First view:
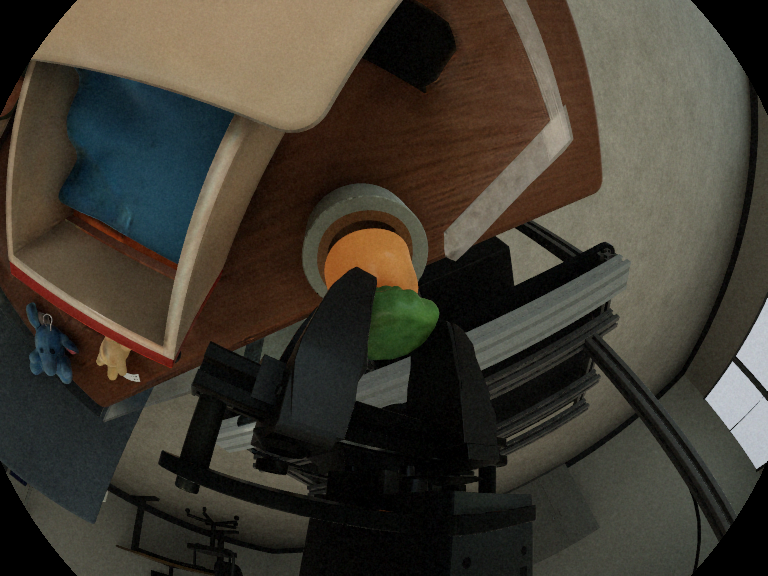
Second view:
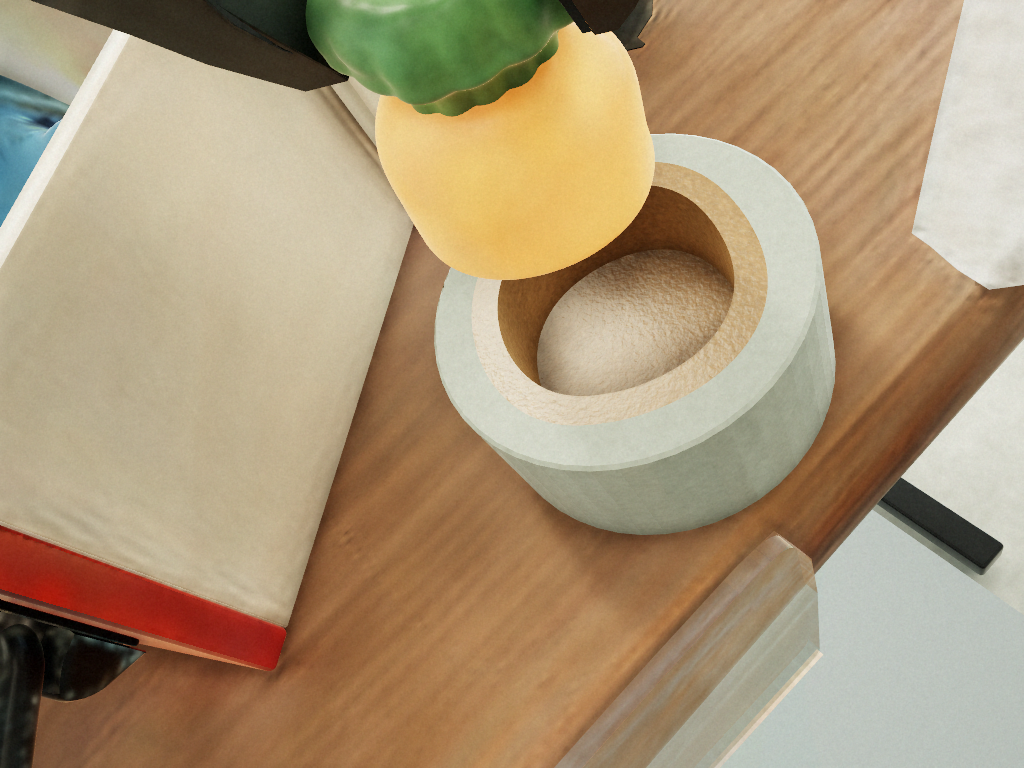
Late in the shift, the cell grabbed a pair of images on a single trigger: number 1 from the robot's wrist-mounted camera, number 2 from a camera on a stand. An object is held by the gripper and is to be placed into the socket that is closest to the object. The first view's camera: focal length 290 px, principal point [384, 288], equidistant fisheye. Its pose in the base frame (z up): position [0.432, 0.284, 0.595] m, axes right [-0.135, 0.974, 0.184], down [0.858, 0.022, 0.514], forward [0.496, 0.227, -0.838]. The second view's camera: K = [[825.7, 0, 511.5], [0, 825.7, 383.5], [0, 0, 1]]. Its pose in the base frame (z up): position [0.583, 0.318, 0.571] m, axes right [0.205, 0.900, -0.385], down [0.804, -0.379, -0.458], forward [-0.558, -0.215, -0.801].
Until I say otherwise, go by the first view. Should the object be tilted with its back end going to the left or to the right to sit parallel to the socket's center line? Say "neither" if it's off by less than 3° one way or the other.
neither
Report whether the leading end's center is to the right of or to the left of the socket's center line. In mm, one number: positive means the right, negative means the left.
-0.5
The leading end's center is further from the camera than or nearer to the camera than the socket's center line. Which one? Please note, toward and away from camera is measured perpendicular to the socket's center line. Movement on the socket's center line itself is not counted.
nearer
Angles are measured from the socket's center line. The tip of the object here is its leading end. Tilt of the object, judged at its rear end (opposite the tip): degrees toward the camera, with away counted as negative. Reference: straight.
-9°
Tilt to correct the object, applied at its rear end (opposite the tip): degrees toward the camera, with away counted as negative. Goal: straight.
9°
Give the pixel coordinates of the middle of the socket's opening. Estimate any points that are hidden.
[366, 258]
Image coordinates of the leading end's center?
[368, 267]
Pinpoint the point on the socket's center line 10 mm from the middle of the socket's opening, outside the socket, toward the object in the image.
[369, 267]
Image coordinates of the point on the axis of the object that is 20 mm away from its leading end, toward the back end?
[378, 296]
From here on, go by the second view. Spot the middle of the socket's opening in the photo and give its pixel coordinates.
[609, 284]
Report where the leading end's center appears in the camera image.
[530, 171]
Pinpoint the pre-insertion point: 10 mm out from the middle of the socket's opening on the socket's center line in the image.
[591, 250]
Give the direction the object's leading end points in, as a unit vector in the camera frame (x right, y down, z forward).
[0.29, 0.38, 0.88]
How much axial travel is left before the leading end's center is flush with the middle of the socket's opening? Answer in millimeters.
23.9 mm
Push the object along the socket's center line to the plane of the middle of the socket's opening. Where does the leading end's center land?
[580, 262]
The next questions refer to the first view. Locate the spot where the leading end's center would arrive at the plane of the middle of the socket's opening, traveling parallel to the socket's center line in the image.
[361, 245]
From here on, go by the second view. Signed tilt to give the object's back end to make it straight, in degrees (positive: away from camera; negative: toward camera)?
+8°
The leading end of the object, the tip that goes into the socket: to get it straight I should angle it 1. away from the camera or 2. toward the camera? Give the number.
2
